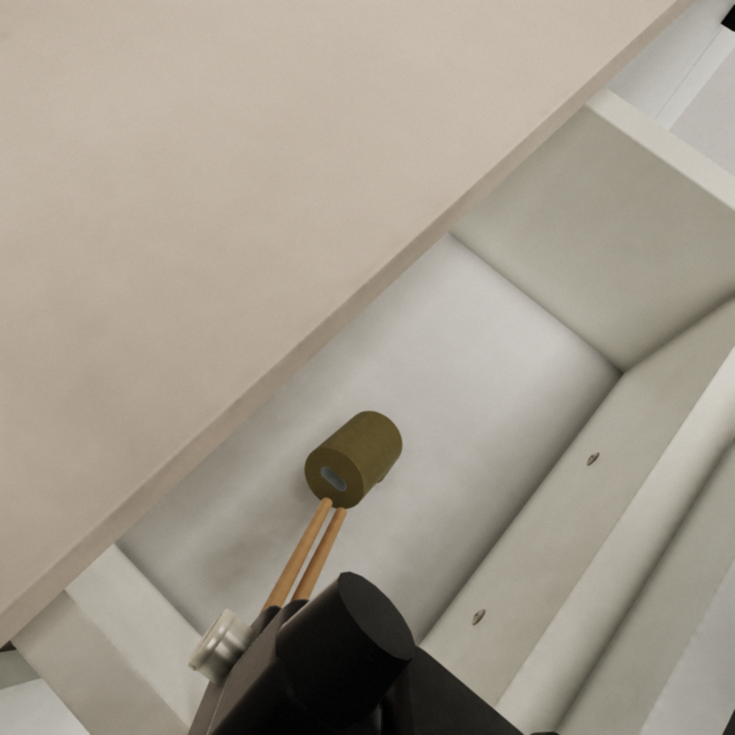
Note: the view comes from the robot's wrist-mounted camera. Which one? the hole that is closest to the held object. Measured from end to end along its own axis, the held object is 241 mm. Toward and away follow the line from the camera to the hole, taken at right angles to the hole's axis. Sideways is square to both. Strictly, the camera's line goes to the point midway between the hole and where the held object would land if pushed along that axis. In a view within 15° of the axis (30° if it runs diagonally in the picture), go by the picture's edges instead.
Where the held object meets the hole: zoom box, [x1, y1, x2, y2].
[280, 430, 420, 570]
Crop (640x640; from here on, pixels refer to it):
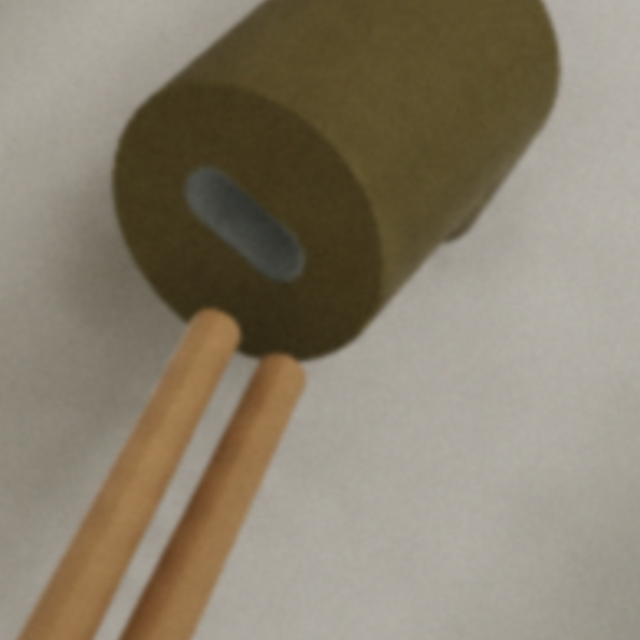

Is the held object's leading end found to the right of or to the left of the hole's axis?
Right

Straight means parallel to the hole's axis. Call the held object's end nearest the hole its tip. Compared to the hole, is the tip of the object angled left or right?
Left.
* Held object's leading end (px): (252, 345)
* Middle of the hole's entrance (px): (244, 225)
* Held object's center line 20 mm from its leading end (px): (178, 493)
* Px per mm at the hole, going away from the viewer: 7.6
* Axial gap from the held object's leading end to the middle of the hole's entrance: 13 mm
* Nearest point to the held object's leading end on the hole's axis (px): (175, 292)
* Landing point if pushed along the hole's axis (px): (318, 275)
